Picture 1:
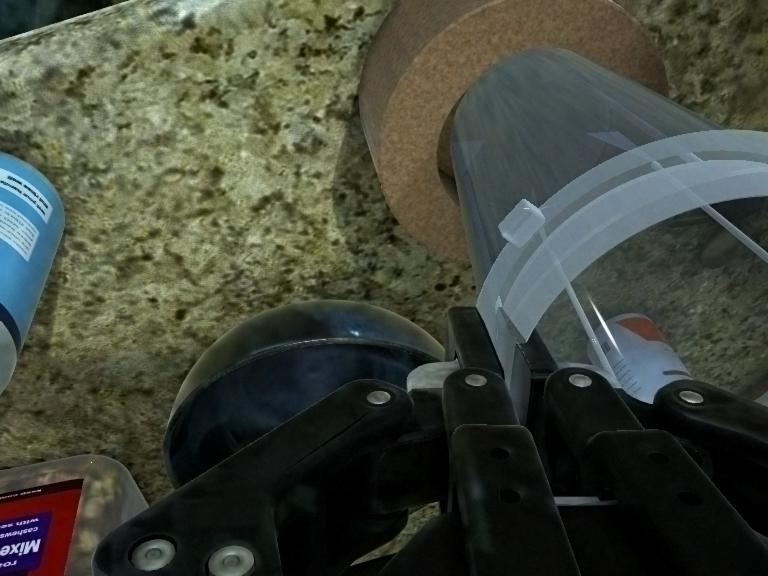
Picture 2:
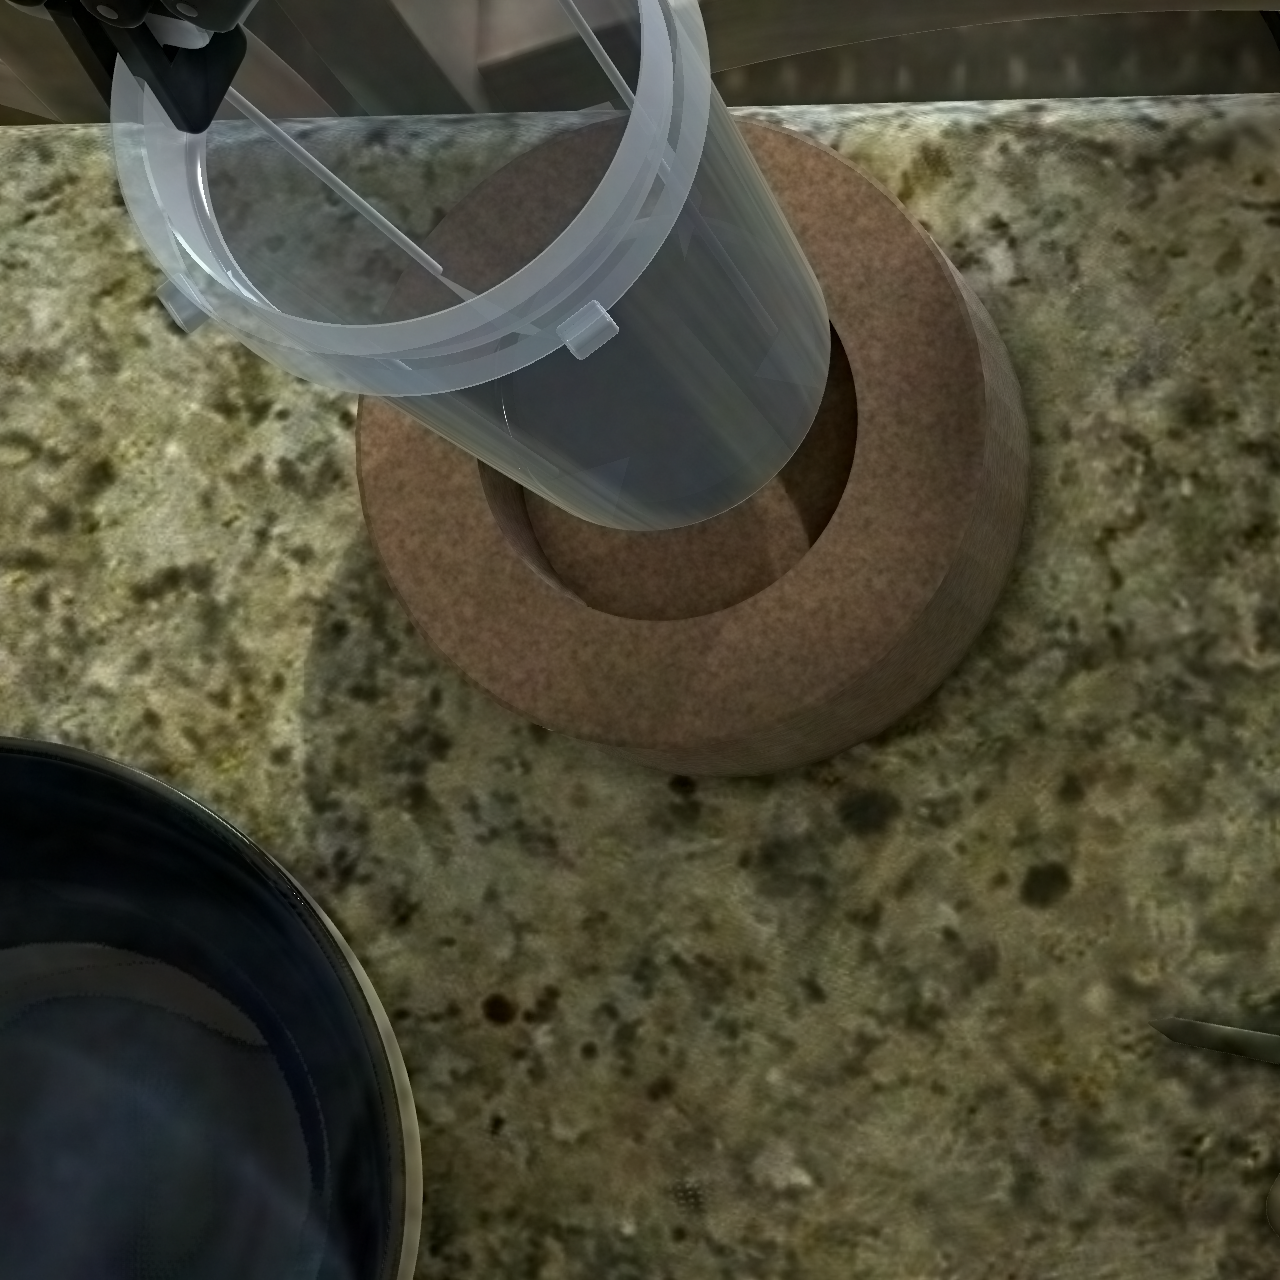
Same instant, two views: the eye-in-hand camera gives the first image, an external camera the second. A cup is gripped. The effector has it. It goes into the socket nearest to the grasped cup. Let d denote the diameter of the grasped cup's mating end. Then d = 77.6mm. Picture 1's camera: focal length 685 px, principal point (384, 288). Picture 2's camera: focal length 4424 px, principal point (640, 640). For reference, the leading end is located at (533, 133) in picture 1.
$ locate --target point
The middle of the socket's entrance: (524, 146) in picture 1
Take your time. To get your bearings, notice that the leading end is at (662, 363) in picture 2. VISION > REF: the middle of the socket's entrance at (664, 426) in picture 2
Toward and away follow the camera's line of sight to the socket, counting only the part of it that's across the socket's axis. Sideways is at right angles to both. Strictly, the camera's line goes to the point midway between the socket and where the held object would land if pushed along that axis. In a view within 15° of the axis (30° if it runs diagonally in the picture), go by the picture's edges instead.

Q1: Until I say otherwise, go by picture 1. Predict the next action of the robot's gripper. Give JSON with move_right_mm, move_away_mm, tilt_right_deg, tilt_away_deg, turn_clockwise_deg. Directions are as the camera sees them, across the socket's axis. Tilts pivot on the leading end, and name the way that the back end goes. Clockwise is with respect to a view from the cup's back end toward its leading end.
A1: {"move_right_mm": -6.0, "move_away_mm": 9.4, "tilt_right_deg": 1, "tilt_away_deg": 8, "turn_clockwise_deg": 0}
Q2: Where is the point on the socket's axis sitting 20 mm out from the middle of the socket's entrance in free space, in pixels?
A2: (540, 167)
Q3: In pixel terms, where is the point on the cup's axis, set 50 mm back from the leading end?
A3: (568, 181)
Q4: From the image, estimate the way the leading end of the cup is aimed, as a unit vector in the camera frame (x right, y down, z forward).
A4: [-0.07, -0.54, 0.84]
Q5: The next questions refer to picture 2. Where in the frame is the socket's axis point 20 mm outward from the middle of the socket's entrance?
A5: (641, 408)
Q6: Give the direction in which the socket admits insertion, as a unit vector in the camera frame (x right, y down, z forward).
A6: [0.24, 0.13, 0.96]
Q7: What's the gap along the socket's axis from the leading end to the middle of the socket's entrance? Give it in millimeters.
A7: 10.3 mm
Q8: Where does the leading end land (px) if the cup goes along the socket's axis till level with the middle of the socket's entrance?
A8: (673, 373)
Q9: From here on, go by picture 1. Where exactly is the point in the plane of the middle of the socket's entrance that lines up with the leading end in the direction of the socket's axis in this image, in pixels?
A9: (525, 123)
